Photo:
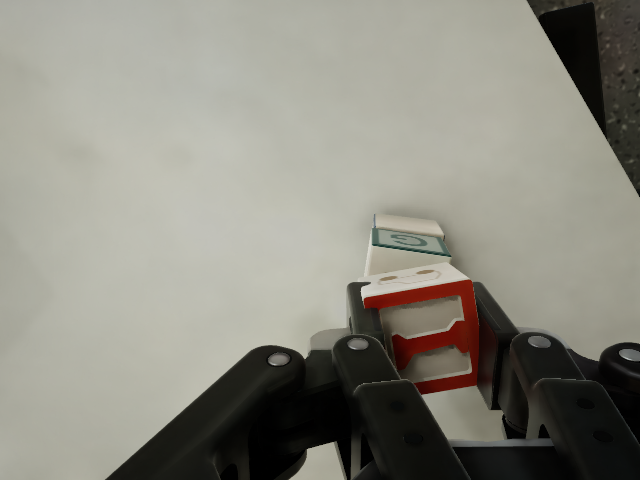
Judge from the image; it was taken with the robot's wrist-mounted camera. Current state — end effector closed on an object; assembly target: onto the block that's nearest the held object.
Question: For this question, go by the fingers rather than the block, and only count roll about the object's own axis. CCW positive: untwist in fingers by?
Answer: -10.3°
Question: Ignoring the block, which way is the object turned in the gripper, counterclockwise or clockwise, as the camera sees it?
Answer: It's turned counterclockwise in the gripper.
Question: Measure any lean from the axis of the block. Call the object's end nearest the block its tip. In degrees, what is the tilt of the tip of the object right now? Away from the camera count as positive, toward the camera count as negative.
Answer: +6.0°
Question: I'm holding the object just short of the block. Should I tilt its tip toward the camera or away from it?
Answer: Toward the camera.
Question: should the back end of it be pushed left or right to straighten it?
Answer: left
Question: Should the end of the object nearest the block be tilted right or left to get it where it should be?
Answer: right
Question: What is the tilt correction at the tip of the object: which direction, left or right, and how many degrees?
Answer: Right, 5.7°
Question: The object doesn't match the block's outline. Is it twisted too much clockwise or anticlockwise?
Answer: anticlockwise
